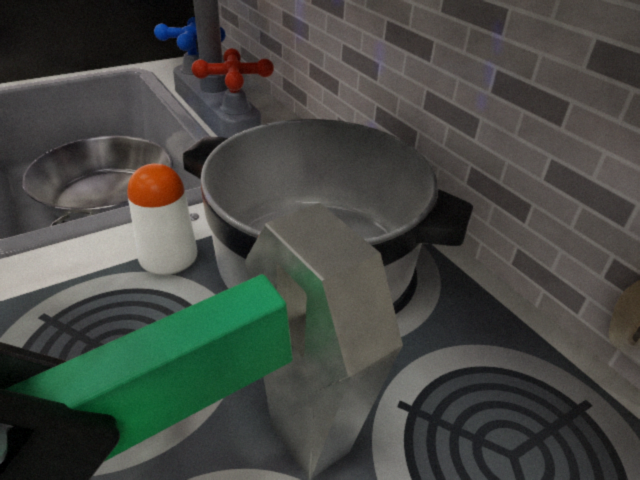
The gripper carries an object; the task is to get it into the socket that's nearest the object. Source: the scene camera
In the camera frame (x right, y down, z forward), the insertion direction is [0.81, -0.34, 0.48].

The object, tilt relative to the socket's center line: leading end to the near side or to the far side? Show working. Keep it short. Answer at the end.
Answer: If it were straight, the object would be seen about 69° from end-on
It's seen about 76° from end-on
Its back end leans 76 - 69 = 7° to the far side, so its leading end points to the near side
Answer: Near side
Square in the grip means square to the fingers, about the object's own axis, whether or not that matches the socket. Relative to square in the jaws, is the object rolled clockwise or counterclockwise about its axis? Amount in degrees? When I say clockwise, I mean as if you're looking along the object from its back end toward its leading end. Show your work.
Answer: Across its leading end, its midline runs from (268, 302) to (291, 334)
Square in the fingers, that would run from (269, 305) to (291, 331)
So it's rolled about 9° clockwise
Answer: 9° clockwise
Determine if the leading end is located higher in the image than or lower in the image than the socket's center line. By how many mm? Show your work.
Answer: Leading end at (279, 317), socket at (290, 312)
Gap along the axis ≈ 4.1 mm
Pushed straight in, it lands at (291, 312)
Its miss has a component of 0.3 px toward the bottom of the picture
Scale that way ≈ 3.25 px/mm
Offset = 0.3 / 3.25 = 0.1 mm
Answer: 0.1 mm lower
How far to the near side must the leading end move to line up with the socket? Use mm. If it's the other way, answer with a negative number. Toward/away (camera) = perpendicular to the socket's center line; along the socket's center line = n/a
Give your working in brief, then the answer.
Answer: Leading end at (279, 317), socket at (290, 312)
Gap along the axis ≈ 4.1 mm
Pushed straight in, it lands at (291, 312)
Its miss has a component of 0.2 px to the near side
Scale that way ≈ 1.24 px/mm
Offset = 0.2 / 1.24 = 0.2 mm
Answer: -0.2
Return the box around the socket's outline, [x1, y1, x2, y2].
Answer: [276, 261, 306, 359]
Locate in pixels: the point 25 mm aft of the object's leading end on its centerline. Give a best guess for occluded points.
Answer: (203, 355)
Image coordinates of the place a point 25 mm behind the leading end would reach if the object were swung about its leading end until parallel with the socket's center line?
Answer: (204, 354)
